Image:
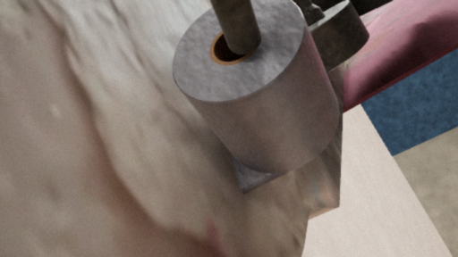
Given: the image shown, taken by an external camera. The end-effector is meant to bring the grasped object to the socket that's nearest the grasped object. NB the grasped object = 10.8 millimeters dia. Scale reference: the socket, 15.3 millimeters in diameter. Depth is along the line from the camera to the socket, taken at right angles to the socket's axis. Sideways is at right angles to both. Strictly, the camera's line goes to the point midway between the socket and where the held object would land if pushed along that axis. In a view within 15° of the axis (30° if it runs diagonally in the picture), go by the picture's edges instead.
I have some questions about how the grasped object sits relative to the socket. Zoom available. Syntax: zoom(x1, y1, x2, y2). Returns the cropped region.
zoom(210, 0, 350, 140)
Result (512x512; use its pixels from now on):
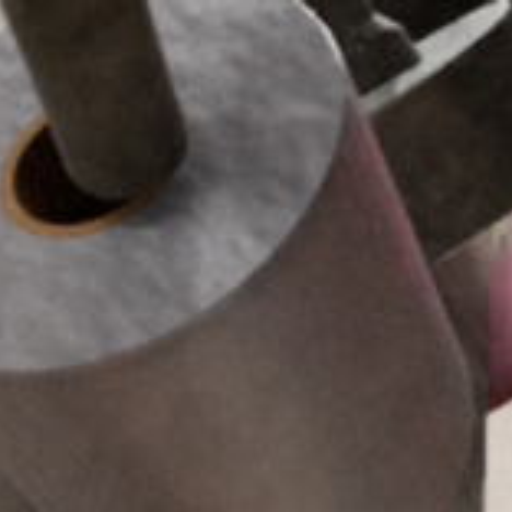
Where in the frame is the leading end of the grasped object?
(128, 153)
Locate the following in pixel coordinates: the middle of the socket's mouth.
(90, 158)
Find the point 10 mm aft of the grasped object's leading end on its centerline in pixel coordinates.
(99, 72)
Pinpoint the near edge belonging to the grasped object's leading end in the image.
(152, 194)
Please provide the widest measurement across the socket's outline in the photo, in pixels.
172 px
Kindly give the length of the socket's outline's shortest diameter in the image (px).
113 px
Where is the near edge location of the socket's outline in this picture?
(119, 209)
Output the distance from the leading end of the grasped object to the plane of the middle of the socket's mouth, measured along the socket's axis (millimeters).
3.6 mm
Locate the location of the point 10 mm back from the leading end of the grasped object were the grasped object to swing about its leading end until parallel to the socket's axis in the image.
(82, 72)
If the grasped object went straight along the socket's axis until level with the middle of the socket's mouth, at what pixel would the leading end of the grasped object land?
(144, 180)
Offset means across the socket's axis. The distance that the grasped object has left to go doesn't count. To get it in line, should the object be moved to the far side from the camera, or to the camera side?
To the far side from the camera, 6.1 mm.
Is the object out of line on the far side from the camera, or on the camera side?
On the camera side, 6.1 mm.
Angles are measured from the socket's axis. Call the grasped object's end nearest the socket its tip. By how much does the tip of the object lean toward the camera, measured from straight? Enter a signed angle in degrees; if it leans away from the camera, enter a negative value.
-5°
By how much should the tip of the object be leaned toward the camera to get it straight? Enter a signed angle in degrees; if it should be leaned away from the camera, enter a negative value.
5°
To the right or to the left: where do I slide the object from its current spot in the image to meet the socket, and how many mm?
To the left, 3.1 mm
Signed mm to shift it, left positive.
3.1 mm
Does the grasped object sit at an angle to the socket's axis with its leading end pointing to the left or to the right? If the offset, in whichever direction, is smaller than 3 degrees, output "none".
Left
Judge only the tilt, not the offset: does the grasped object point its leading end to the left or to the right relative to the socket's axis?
Left
